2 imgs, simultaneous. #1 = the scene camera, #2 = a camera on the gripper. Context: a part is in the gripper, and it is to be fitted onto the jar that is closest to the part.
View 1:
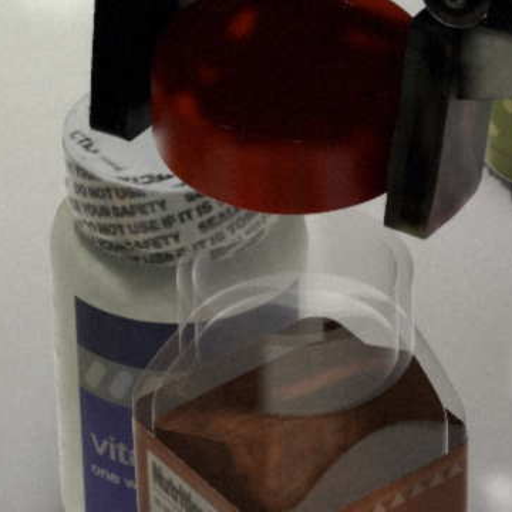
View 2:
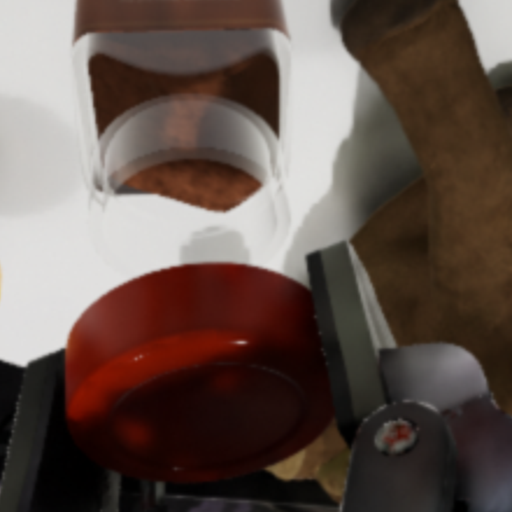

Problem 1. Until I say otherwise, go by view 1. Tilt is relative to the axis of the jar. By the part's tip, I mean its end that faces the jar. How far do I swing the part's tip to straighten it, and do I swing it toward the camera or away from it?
3°, toward the camera
